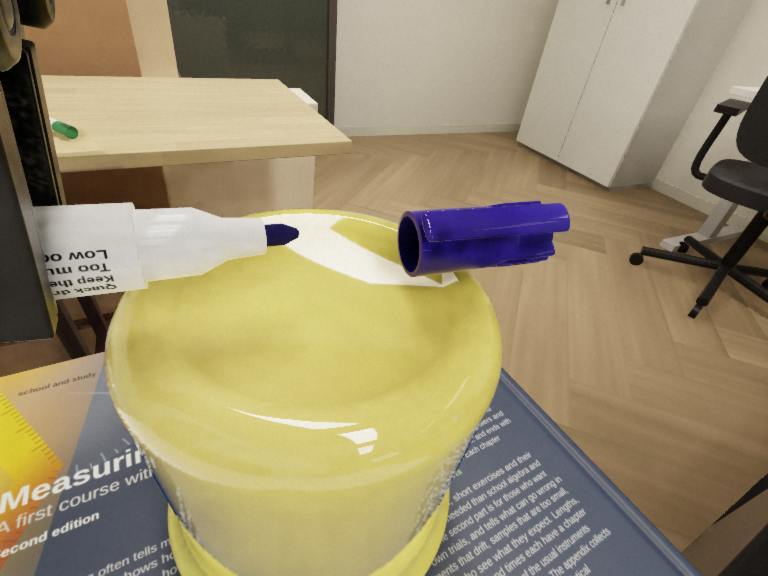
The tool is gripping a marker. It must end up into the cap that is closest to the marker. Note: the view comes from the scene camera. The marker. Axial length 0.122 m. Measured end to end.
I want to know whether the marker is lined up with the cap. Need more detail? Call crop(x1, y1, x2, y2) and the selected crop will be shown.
crop(130, 70, 460, 400)
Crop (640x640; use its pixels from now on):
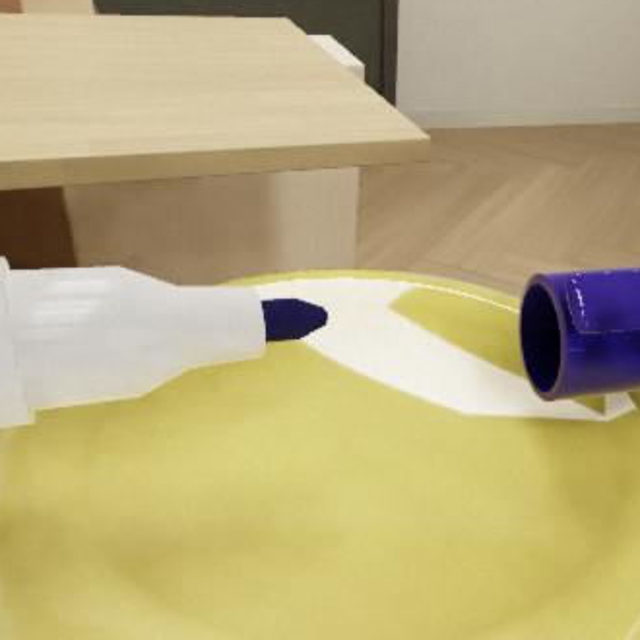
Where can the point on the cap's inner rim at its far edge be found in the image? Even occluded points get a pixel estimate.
(521, 338)
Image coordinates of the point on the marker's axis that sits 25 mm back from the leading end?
(63, 337)
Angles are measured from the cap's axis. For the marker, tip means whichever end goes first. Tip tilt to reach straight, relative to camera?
10° toward the camera.
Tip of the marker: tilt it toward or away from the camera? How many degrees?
Toward, 10°
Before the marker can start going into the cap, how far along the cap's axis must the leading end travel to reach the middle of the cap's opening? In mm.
25.3 mm
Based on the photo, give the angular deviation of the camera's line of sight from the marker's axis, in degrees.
74°
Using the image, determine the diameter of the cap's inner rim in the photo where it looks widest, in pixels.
108 px
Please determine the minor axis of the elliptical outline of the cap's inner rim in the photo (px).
39 px
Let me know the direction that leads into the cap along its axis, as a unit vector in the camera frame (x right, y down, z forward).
[0.95, -0.12, 0.30]
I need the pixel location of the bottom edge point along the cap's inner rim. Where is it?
(543, 392)
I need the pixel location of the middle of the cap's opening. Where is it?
(539, 338)
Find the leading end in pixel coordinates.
(328, 315)
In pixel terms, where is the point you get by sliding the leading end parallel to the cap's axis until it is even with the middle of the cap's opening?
(547, 298)
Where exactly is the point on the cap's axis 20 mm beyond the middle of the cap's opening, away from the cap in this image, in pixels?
(377, 354)
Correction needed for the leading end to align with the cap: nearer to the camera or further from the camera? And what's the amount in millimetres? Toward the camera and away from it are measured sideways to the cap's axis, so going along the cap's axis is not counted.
Further, 3.6 mm
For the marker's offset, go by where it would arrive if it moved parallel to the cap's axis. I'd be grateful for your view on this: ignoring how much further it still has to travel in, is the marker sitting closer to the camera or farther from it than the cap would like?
closer
